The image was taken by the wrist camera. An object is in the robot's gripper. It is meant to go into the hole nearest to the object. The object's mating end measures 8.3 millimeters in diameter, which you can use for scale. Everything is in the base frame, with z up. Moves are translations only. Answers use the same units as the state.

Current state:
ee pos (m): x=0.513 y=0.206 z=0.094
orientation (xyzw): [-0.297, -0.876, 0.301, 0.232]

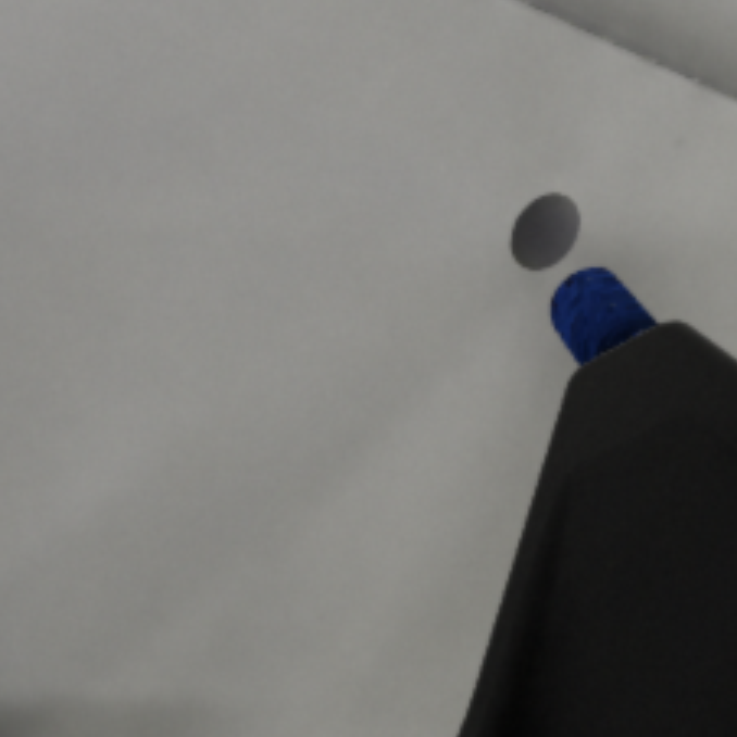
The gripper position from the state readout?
x=0.513 y=0.206 z=0.094
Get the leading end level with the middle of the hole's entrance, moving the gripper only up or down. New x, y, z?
x=0.513 y=0.206 z=0.082
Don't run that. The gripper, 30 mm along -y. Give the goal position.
x=0.513 y=0.176 z=0.094
